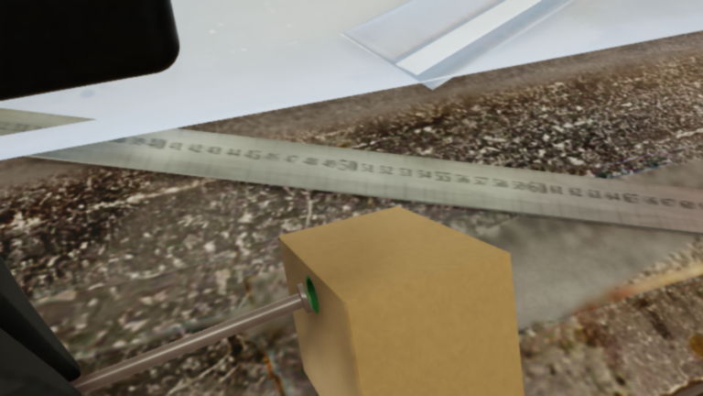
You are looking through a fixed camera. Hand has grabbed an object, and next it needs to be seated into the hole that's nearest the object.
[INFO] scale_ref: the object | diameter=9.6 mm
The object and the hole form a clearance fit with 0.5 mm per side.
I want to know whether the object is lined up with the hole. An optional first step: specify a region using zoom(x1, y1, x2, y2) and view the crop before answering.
zoom(170, 210, 350, 390)
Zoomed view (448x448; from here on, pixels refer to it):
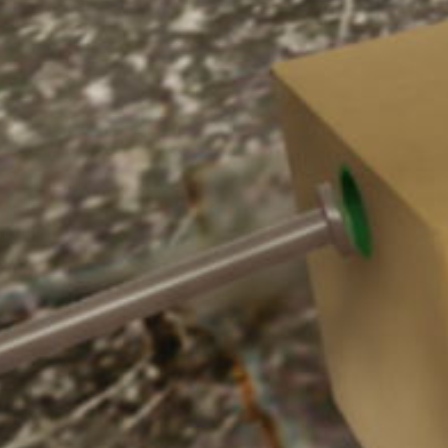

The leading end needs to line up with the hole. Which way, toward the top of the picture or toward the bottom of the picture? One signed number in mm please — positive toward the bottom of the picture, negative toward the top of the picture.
-0.4

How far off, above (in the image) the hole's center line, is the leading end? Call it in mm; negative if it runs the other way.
-0.4

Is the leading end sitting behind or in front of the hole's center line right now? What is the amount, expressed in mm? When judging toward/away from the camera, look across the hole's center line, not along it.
in front, 2.4 mm

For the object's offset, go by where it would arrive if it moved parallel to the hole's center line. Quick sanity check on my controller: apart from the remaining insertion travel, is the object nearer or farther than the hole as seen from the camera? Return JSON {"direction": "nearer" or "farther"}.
{"direction": "nearer"}

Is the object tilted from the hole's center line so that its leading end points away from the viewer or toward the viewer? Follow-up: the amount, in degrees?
toward, 11.6°

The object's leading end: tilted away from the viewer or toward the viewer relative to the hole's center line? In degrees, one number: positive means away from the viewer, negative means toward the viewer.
-11.6

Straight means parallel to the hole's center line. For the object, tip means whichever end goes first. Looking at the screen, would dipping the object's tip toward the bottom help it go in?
Yes

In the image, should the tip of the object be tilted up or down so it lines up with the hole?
down
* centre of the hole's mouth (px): (354, 211)
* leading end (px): (350, 216)
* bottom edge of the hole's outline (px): (366, 253)
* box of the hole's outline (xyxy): [341, 170, 368, 252]
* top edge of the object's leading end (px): (336, 179)
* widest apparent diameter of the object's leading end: 78 px
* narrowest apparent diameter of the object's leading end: 0 px
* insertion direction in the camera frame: [0.93, -0.22, 0.30]
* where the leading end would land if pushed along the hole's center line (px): (359, 213)
